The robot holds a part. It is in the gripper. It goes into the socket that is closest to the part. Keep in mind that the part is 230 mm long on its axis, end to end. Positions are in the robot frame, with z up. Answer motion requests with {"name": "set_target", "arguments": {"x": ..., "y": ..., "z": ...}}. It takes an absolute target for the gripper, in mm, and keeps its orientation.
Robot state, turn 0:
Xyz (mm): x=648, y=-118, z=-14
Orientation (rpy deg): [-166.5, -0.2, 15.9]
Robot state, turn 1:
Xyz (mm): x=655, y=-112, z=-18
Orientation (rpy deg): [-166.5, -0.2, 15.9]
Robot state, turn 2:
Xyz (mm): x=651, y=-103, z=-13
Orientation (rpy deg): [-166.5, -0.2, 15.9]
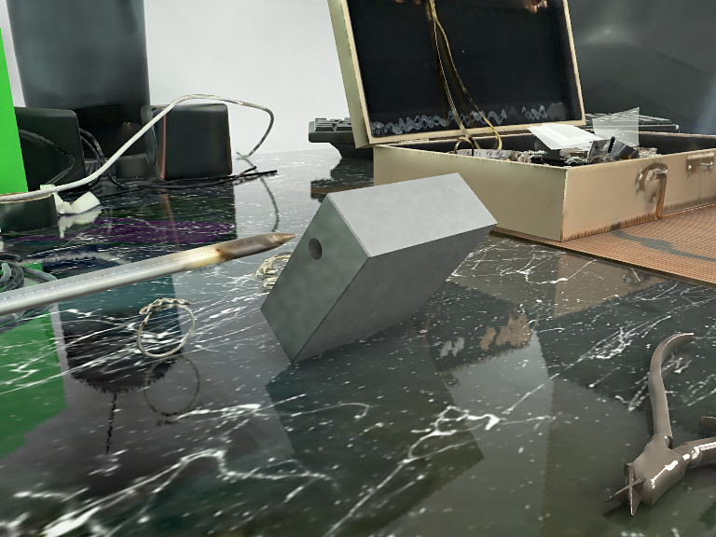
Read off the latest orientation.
[-166.5, -0.2, 15.9]
